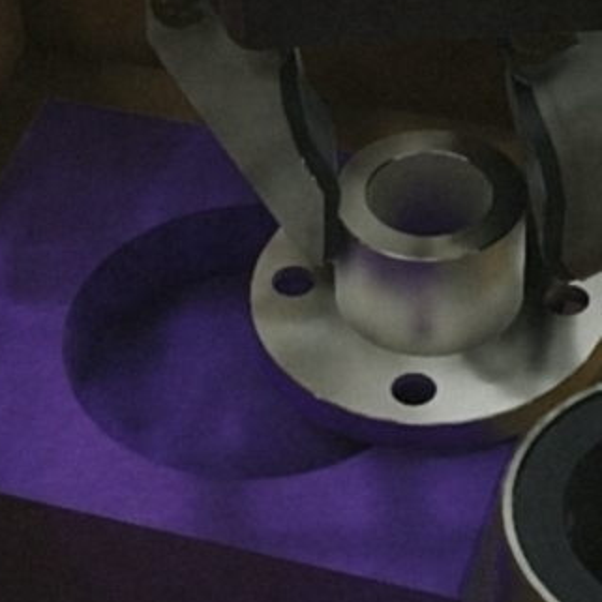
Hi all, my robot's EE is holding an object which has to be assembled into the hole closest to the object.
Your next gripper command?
Shift the object 27.1 mm left. Then push it straight in.
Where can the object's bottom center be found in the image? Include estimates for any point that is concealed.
(429, 318)
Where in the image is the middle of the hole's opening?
(253, 334)
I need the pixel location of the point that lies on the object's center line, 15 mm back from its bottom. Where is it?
(428, 248)
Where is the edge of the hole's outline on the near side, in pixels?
(252, 479)
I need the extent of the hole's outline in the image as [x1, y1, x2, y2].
[63, 203, 447, 479]
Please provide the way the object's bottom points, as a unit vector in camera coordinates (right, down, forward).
[0.09, 0.68, 0.73]
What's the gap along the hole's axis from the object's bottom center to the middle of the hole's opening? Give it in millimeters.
1.2 mm
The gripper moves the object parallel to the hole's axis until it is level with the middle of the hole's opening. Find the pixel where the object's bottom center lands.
(428, 324)
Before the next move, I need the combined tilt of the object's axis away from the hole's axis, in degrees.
1
